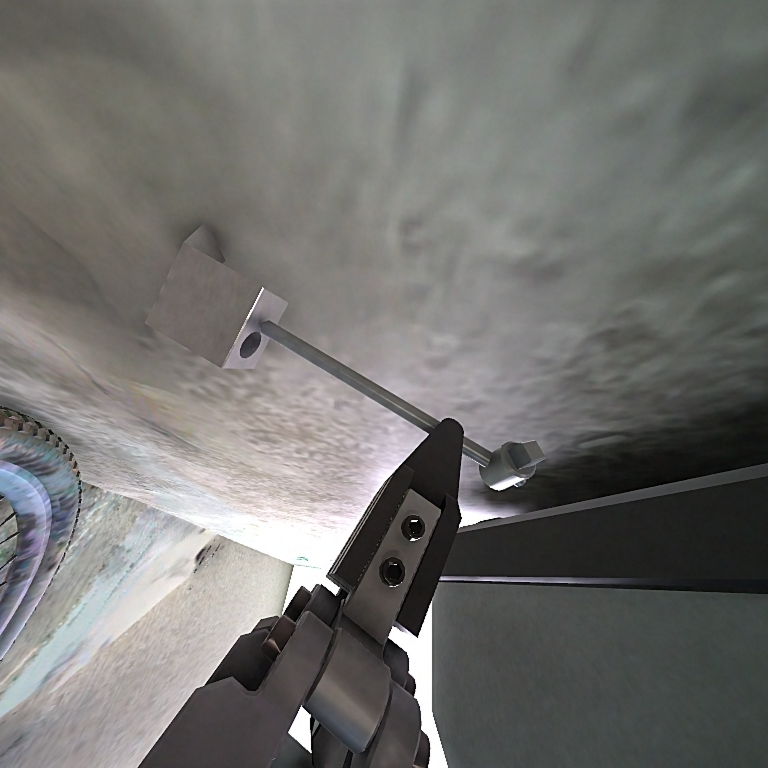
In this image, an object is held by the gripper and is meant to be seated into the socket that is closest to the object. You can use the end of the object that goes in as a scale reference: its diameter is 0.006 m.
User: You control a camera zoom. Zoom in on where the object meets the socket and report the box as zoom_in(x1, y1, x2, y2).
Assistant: zoom_in(230, 260, 350, 380)
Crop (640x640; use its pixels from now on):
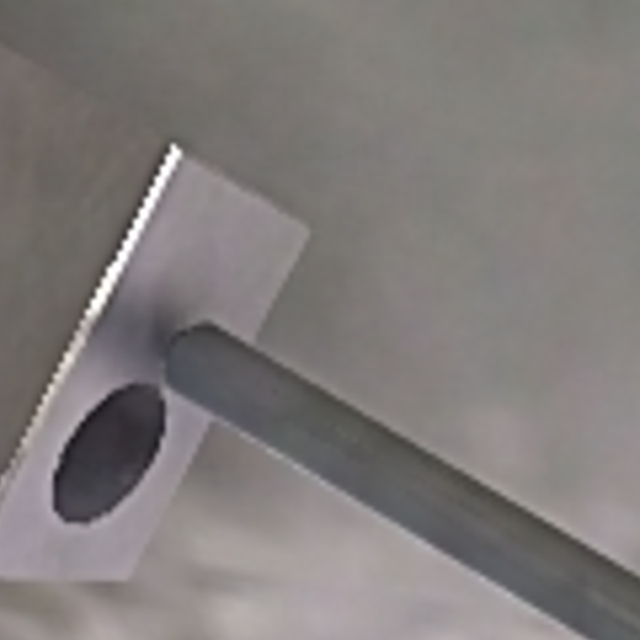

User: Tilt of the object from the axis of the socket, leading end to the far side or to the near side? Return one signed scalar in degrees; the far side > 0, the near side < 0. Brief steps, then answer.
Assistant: Leading end at (180, 350)
30 mm back along its center line: (517, 551)
If it were straight, that would be at (528, 550)
The difference has a component of 8.3 px to the near side
At about 3.51 px/mm, that's 8.3 / 3.51 = 2.4 mm
Its tail end leans asin(2.4 / 30) = 5° that way, so its leading end points to the far side
Answer: 5

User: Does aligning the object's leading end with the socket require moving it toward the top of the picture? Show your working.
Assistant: Leading end at (180, 350), socket at (111, 454)
Gap along the axis ≈ 0.4 mm
Pushed straight in, it lands at (175, 347)
Its miss has a component of 124.9 px toward the top of the picture
Scale that way ≈ 13.58 px/mm
Offset = 124.9 / 13.58 = 9.2 mm
Answer: No

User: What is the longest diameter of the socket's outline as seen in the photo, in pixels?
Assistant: 164 px

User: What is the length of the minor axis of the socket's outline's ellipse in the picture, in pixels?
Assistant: 82 px

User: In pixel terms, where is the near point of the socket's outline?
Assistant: (70, 435)

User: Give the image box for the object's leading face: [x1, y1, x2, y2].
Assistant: [151, 314, 209, 386]

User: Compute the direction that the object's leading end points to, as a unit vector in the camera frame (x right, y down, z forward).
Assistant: [-0.85, -0.50, 0.12]
